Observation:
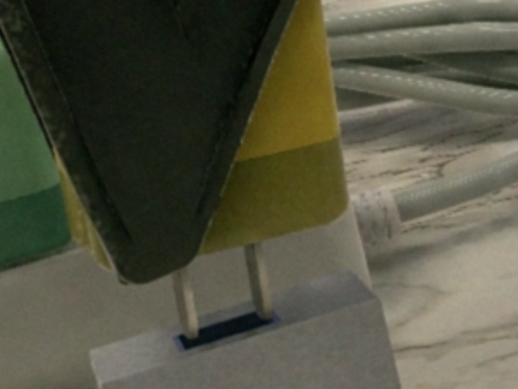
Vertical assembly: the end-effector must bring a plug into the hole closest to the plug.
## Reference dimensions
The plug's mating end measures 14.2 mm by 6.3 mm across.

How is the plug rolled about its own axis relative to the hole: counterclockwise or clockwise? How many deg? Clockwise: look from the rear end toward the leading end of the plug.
counterclockwise, 7°

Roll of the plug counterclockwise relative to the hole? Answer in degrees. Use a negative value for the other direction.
7

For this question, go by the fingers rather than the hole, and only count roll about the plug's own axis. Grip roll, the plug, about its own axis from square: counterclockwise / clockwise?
counterclockwise

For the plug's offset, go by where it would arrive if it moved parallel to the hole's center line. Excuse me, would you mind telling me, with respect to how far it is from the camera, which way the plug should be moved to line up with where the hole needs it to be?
Farther from the camera

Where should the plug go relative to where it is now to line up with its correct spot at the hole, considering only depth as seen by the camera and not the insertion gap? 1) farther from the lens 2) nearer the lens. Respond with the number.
1

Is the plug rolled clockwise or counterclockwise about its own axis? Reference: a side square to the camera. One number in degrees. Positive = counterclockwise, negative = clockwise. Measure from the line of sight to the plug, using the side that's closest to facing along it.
15

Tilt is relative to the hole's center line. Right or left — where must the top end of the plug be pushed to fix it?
It must be pushed to the left.

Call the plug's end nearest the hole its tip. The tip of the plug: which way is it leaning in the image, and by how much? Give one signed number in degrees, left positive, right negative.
5°

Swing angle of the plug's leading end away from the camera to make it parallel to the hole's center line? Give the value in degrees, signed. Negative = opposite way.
1

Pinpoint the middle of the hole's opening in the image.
(226, 328)

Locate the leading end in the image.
(227, 326)

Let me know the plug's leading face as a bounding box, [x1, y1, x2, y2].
[181, 311, 274, 341]

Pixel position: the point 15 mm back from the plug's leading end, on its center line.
(213, 239)

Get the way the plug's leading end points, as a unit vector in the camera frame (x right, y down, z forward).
[0.13, 0.94, 0.33]

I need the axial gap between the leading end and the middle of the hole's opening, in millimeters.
1.1 mm

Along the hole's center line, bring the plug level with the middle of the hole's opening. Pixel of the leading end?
(229, 332)

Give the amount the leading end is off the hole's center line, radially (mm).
2.1 mm
